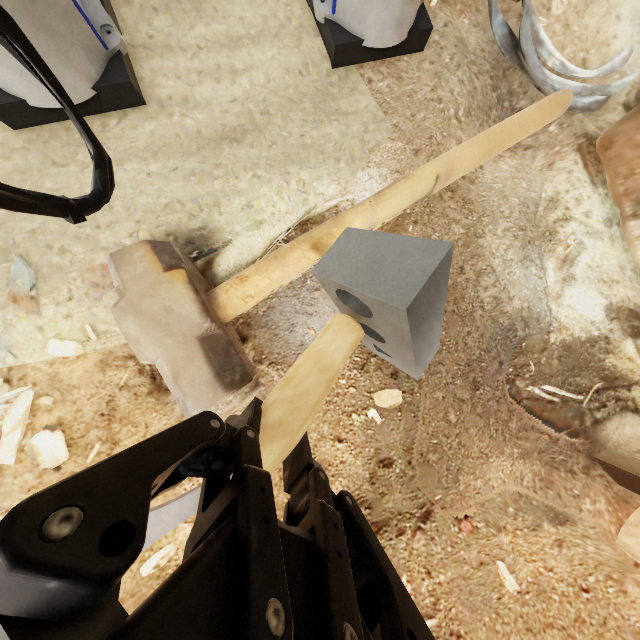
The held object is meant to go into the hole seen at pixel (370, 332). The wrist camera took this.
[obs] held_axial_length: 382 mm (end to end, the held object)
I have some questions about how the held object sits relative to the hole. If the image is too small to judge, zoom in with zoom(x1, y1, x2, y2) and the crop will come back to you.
zoom(200, 210, 470, 480)
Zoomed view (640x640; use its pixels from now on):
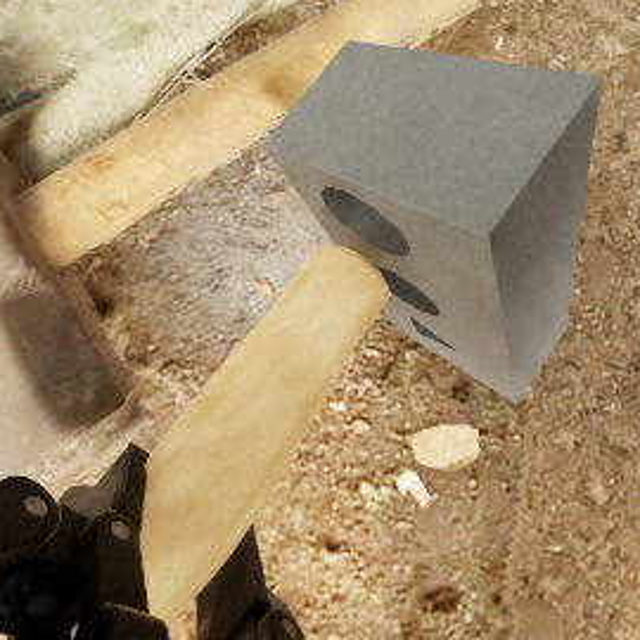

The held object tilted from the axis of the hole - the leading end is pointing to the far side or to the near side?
Far side

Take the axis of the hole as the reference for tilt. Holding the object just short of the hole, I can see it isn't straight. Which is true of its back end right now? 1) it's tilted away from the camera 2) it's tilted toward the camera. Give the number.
2

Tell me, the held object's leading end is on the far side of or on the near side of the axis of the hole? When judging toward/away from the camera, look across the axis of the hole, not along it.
Near side

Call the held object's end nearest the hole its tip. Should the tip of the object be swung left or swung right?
It should be swung right.

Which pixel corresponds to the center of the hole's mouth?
(403, 290)

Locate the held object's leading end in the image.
(353, 270)

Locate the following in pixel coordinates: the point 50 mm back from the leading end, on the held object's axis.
(273, 384)

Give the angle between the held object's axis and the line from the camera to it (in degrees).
67°

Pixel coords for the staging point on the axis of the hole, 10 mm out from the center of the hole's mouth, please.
(388, 309)

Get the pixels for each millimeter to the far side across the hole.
0.6

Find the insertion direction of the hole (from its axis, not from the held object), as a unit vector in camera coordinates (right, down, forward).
[0.61, -0.78, 0.11]

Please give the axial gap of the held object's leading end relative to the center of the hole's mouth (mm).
9.6 mm

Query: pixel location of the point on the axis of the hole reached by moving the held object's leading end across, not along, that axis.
(389, 309)

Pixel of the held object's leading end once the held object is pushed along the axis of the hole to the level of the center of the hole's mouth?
(369, 249)
